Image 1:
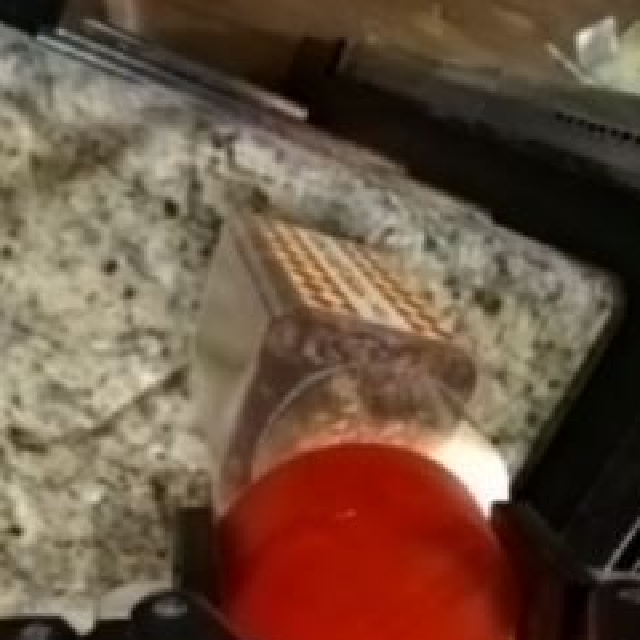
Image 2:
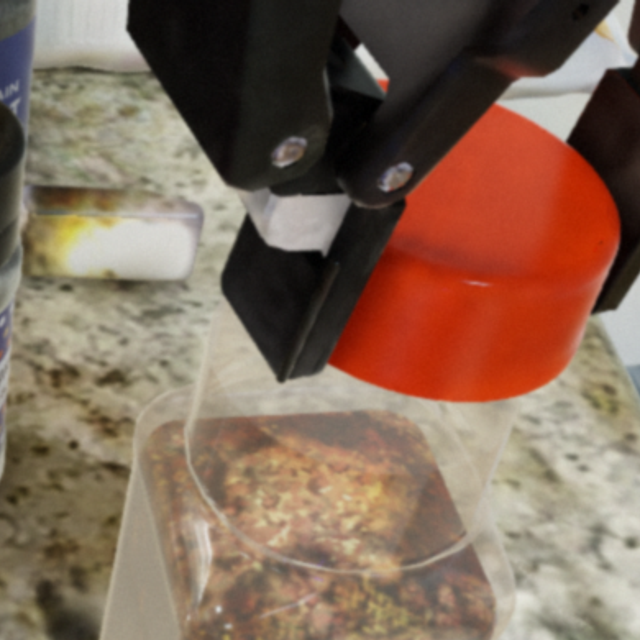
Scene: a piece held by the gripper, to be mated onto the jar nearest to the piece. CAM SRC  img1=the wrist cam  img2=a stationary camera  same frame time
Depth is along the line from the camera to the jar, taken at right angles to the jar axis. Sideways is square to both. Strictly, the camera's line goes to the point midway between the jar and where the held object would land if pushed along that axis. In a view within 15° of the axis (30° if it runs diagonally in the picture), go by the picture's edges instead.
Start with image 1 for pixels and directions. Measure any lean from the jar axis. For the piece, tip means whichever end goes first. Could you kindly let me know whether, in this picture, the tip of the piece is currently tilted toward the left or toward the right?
The tip is tilted toward the right.
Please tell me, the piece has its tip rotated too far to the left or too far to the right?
Too far to the right.
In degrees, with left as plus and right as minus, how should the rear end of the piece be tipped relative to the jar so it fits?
-2.8°
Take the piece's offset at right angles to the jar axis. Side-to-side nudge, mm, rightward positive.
12.1 mm
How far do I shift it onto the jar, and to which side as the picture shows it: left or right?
12.1 mm to the right
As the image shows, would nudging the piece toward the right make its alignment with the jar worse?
No
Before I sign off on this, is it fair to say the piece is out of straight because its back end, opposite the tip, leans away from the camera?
No
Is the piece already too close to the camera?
No
